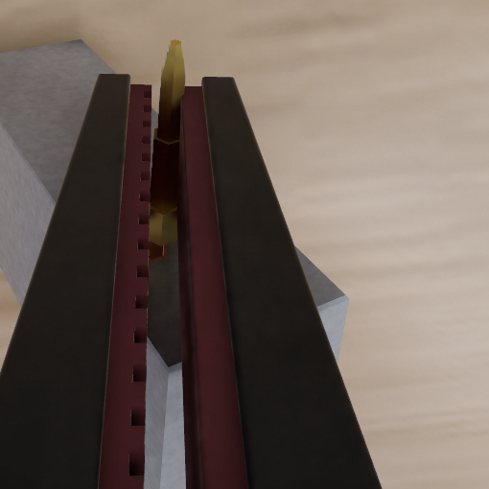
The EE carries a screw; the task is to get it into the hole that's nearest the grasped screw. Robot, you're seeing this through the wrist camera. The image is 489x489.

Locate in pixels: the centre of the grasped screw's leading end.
(161, 231)

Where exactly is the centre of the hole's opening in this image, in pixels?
(143, 246)

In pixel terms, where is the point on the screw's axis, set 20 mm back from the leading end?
(169, 122)

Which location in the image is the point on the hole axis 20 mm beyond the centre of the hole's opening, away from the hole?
(149, 134)

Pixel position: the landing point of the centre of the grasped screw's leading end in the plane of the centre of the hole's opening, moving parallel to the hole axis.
(160, 246)

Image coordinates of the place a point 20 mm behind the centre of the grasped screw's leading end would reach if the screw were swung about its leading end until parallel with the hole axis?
(168, 117)

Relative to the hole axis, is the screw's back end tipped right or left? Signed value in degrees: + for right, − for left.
0.6

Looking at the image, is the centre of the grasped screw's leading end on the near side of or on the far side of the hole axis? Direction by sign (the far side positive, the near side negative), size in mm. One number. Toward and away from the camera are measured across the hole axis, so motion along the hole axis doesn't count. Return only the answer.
0.3

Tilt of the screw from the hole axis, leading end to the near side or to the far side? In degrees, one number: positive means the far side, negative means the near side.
3.7
